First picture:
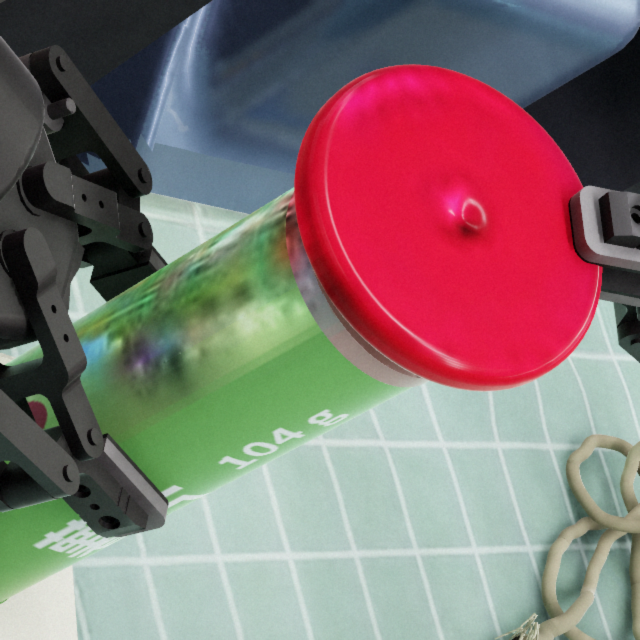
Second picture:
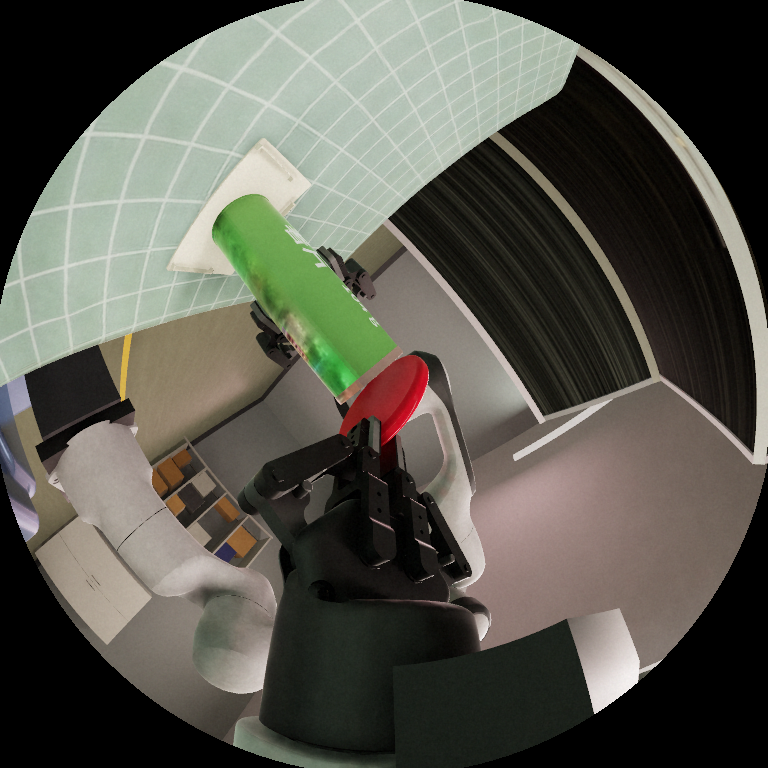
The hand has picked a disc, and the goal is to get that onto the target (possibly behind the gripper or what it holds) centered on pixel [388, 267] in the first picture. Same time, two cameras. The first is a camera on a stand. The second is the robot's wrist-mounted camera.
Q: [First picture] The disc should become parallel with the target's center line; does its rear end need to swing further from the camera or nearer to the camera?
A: Further
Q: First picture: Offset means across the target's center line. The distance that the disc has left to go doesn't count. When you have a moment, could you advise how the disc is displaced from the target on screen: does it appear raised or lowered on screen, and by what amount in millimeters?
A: Raised, 1.0 mm
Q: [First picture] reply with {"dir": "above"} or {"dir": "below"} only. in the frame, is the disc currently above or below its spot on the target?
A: {"dir": "above"}
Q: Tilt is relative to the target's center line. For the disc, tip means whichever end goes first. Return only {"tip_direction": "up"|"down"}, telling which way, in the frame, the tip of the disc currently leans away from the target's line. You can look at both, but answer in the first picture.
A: {"tip_direction": "down"}
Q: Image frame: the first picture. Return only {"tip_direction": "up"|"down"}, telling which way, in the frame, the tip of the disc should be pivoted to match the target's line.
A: {"tip_direction": "up"}
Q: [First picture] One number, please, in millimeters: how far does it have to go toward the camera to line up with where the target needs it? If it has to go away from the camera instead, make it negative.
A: +10.3 mm
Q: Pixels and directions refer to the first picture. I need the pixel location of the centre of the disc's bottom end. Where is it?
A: (441, 233)
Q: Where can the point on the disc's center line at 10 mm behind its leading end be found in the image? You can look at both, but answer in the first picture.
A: (460, 218)
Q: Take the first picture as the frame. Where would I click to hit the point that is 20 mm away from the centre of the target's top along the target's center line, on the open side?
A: (440, 237)
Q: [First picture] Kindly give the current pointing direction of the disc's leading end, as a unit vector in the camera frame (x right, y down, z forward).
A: [-0.49, 0.39, 0.78]
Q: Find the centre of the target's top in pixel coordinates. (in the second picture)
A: (371, 378)
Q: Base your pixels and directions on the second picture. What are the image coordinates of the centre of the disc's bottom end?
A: (375, 399)
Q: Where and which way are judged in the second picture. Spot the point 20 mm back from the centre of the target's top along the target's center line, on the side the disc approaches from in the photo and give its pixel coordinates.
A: (387, 396)
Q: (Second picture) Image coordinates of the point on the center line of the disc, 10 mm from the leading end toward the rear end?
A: (383, 406)
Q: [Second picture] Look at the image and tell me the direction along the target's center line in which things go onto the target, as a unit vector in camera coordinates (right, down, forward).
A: [-0.64, -0.76, -0.08]
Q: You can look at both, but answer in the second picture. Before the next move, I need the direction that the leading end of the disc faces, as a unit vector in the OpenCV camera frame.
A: [-0.72, -0.62, -0.32]
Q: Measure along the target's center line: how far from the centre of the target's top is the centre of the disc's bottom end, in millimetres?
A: 14.5 mm
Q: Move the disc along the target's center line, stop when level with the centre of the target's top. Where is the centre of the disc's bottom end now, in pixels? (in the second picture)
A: (363, 385)
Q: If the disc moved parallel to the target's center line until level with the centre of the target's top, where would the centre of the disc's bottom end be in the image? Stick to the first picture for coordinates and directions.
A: (404, 254)
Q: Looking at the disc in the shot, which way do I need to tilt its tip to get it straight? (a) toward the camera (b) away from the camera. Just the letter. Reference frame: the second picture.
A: b
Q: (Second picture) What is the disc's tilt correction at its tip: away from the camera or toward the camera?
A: The tip needs 14° away from the camera.
